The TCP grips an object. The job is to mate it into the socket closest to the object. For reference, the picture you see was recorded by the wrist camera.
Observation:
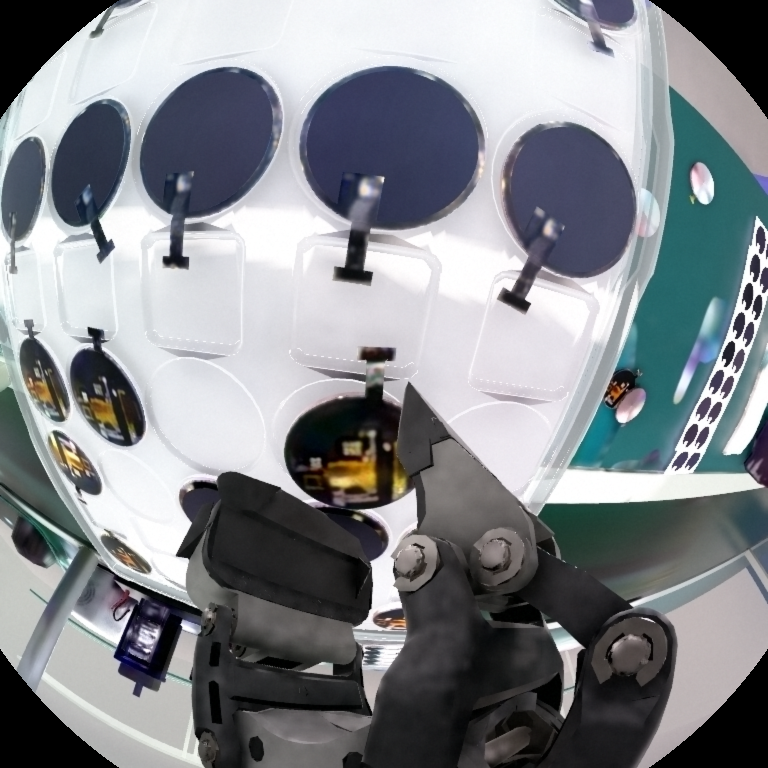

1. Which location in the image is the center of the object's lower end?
[357, 455]
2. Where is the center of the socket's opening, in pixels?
[343, 448]
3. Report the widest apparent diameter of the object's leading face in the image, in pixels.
144
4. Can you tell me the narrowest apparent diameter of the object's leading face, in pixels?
113
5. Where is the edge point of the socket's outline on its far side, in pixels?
[337, 498]
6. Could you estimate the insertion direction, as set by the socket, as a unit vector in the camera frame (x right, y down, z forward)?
[0.00, -0.46, 0.89]
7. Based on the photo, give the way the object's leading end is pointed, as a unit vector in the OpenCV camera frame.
[-0.07, -0.44, 0.89]
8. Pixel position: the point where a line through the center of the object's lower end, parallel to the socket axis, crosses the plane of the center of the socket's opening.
[358, 448]
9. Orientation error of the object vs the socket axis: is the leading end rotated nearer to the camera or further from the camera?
further
